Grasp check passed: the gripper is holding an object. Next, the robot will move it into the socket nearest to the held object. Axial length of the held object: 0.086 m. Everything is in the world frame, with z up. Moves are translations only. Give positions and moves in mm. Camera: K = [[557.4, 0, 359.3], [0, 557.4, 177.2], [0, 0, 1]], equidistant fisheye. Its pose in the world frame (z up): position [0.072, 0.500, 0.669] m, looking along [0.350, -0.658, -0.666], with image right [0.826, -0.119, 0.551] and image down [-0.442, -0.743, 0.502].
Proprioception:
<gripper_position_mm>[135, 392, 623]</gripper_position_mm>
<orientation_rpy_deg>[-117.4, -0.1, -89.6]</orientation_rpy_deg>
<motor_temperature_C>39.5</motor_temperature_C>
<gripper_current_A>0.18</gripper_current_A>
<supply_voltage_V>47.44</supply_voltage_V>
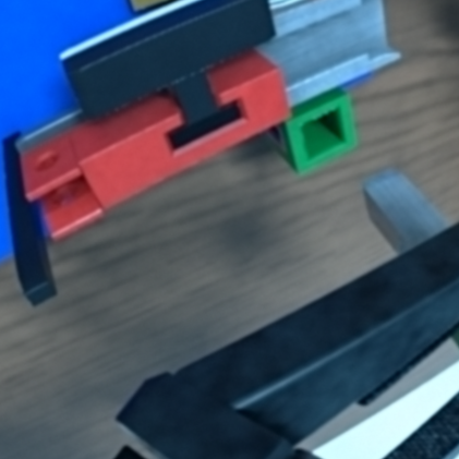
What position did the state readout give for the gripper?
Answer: [135, 392, 623]

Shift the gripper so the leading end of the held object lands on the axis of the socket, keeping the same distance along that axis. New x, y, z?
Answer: [131, 401, 623]

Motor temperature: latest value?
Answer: 39.5 C
